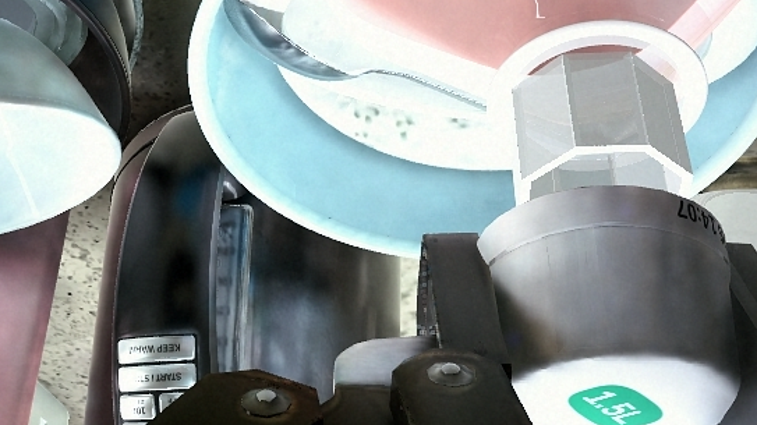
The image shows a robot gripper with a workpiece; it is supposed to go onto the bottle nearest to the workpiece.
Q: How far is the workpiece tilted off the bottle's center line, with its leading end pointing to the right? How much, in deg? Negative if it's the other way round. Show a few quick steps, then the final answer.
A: Leading end at [597, 249]
20 mm back along its center line: [613, 392]
If it were straight, that would be at [617, 384]
The difference has a component of 5.3 px to the left
At about 8.58 px/mm, that's 5.3 / 8.58 = 0.6 mm
Its rear end leans asin(0.6 / 20) = 2° that way, so its leading end points to the right
Final answer: 2
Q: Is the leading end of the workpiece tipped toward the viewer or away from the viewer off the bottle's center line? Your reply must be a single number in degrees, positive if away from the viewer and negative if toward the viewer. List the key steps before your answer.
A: Leading end at [597, 249]
20 mm back along its center line: [613, 392]
If it were straight, that would be at [617, 384]
The difference has a component of 8.2 px away from the viewer
At about 4.16 px/mm, that's 8.2 / 4.16 = 2.0 mm
Its rear end leans asin(2.0 / 20) = 6° that way, so its leading end points toward the viewer
Final answer: -6
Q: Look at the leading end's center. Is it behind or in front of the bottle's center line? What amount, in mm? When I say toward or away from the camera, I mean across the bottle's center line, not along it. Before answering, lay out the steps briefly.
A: Leading end at [597, 249], bottle at [602, 199]
Gap along the axis ≈ 16.8 mm
Pushed straight on, it lands at [582, 151]
Its miss has a component of 50.7 px toward the viewer
Scale that way ≈ 4.42 px/mm
Offset = 50.7 / 4.42 = 11.5 mm
Final answer: In front, 11.5 mm
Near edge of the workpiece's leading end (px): [586, 184]
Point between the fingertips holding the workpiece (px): [577, 305]
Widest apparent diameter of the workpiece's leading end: 250 px
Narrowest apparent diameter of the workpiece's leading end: 121 px
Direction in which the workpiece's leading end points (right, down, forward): [0.05, -0.83, 0.55]
